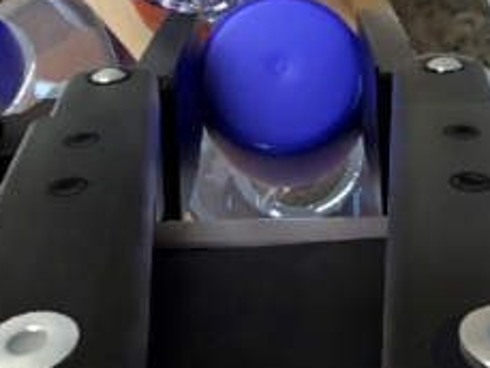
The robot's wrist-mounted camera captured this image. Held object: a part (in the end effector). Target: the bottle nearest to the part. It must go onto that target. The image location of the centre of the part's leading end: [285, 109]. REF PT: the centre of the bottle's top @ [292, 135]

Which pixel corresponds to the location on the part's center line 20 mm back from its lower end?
[281, 70]
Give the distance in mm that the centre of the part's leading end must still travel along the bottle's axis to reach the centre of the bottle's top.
Hard to tell when looking along the axis: about 22 to 41 mm. A side view would help.
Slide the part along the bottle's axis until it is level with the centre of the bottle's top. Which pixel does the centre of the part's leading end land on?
[291, 135]
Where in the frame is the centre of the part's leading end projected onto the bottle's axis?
[286, 108]
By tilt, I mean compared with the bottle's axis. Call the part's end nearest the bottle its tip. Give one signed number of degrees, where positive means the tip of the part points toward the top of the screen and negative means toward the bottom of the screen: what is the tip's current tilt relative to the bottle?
-7
